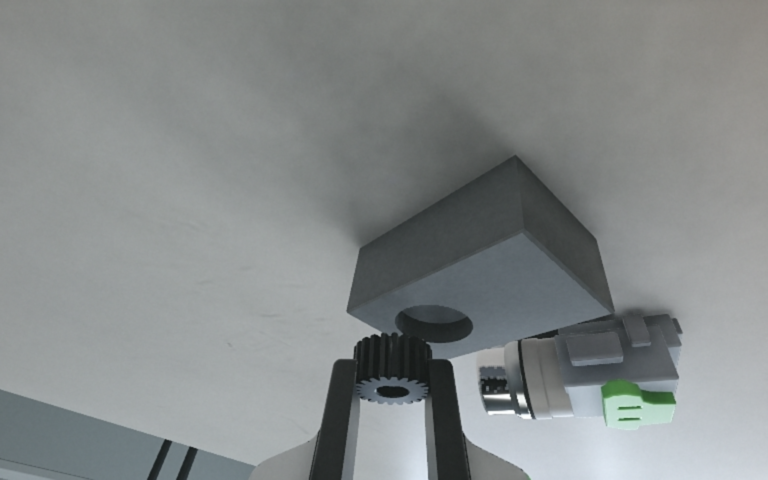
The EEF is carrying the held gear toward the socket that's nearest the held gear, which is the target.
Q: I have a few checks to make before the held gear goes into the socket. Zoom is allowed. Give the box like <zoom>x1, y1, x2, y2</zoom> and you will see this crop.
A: <zoom>300, 180, 560, 440</zoom>
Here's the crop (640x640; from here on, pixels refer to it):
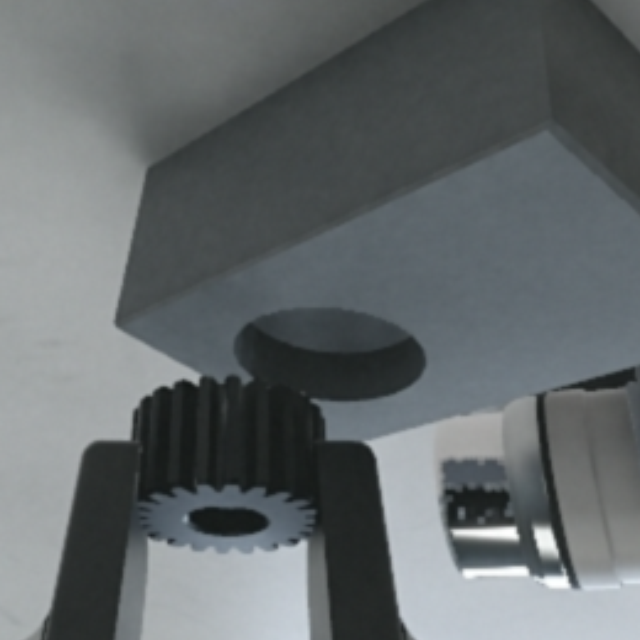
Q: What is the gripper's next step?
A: Tilt the held gear's rear end 6° left, pivoting on its leading end. Shift the held gear 11.0 mm right and 2.8 mm away from the camera. Then push it straight in.
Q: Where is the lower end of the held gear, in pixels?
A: (228, 417)
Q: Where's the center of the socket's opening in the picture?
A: (328, 357)
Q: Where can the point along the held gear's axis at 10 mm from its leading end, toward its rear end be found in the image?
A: (226, 504)
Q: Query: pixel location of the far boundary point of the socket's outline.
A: (321, 400)
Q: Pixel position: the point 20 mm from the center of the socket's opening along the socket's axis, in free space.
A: (318, 522)
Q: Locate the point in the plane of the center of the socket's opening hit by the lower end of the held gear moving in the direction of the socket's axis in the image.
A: (238, 336)
